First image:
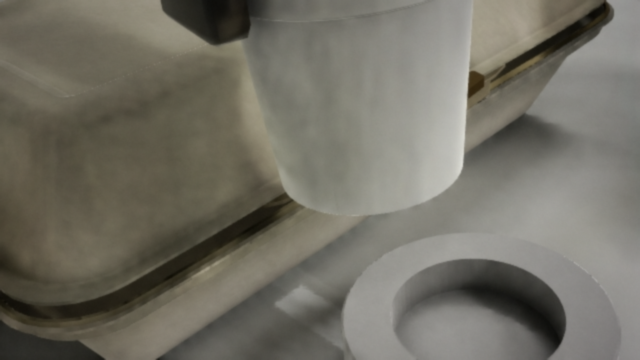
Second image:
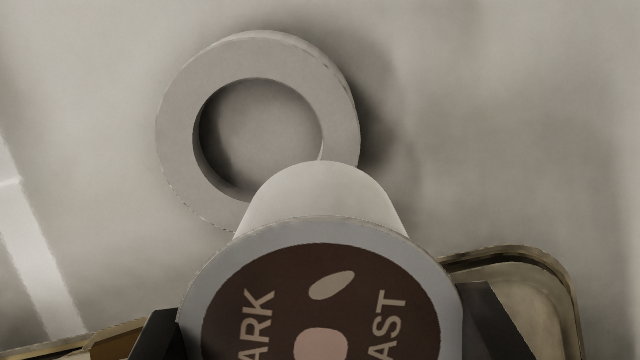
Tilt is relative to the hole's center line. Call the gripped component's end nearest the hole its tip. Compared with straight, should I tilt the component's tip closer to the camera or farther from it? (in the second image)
Farther from the camera.

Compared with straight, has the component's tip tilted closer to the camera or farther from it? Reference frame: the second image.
Closer to the camera.

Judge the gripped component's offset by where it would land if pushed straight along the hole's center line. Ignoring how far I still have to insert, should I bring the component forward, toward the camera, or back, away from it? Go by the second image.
I should bring it forward.

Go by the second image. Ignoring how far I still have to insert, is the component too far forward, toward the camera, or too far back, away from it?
It's too far back.

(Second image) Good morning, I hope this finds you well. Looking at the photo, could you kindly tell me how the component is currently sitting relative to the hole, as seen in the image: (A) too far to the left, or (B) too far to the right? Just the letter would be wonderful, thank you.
B

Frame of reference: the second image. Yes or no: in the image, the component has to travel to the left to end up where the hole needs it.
Yes
